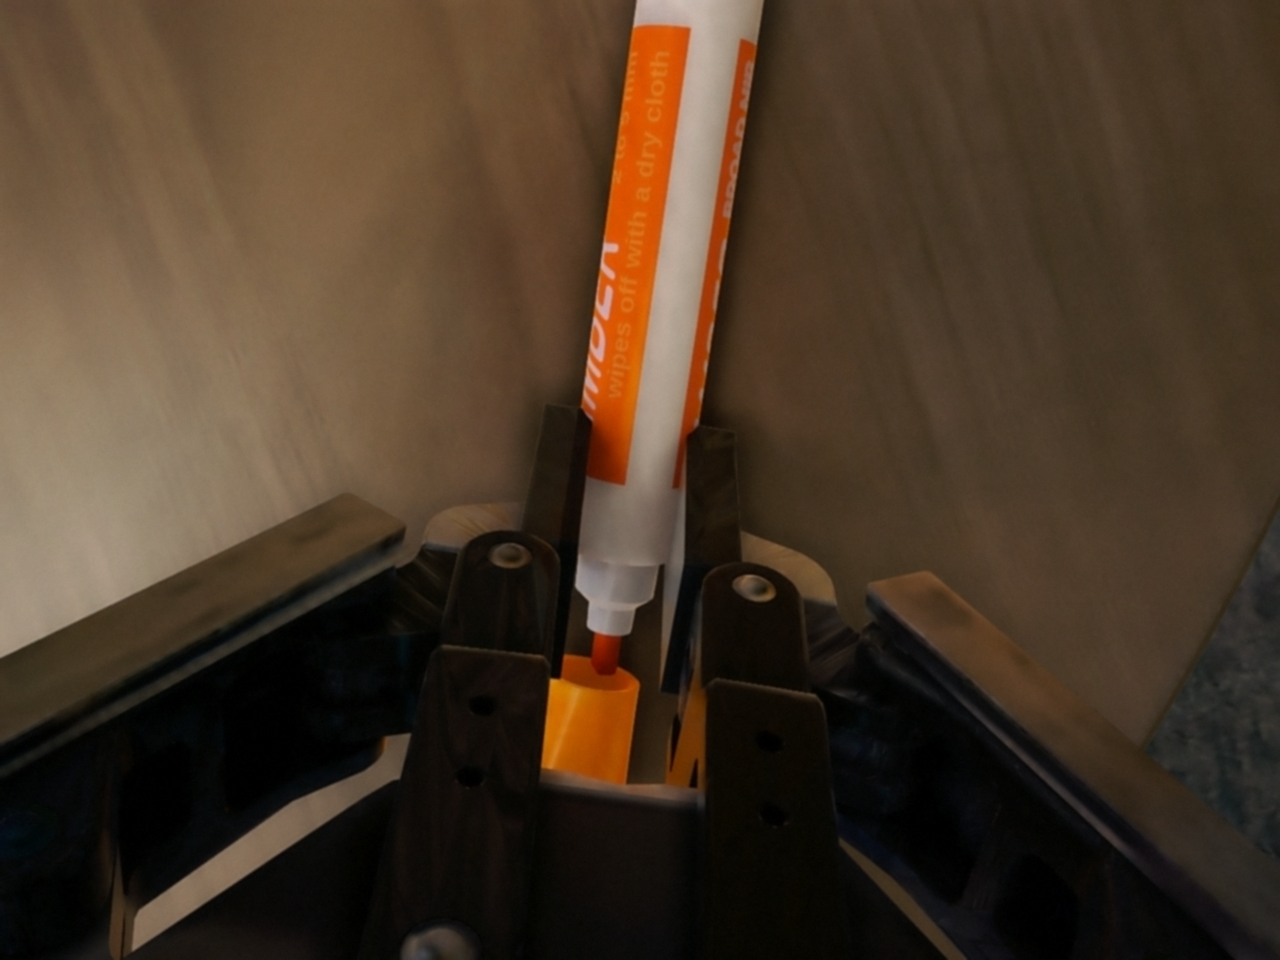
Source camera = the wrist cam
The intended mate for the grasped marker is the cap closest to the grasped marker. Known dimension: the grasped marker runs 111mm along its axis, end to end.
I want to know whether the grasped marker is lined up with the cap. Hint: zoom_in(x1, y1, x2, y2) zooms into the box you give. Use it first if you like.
zoom_in(460, 440, 750, 730)
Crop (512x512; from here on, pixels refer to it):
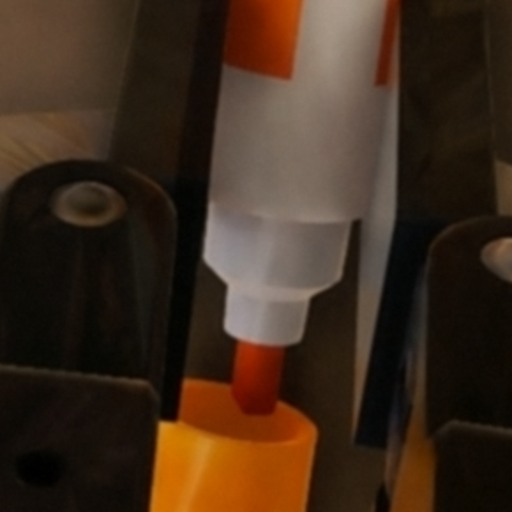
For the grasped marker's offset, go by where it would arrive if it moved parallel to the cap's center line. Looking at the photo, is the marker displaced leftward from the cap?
No
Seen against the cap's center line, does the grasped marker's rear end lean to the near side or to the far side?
Near side
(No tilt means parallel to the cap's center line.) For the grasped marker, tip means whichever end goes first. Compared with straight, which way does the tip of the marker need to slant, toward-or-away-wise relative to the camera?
Toward the camera
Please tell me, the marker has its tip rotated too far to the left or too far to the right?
Too far to the right.
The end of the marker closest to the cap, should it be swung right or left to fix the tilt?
It should be swung left.
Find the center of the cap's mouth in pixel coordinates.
[230, 411]
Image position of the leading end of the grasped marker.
[252, 408]
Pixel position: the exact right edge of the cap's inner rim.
[301, 429]
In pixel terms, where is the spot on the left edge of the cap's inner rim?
[158, 394]
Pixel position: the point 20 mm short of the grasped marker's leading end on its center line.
[283, 188]
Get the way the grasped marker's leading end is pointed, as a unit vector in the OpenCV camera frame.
[-0.14, 0.97, 0.19]
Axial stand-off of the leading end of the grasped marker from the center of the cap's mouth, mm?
1 mm
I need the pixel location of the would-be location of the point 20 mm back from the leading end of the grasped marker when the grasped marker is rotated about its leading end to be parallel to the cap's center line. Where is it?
[305, 189]
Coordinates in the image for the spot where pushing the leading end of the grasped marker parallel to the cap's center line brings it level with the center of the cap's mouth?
[250, 414]
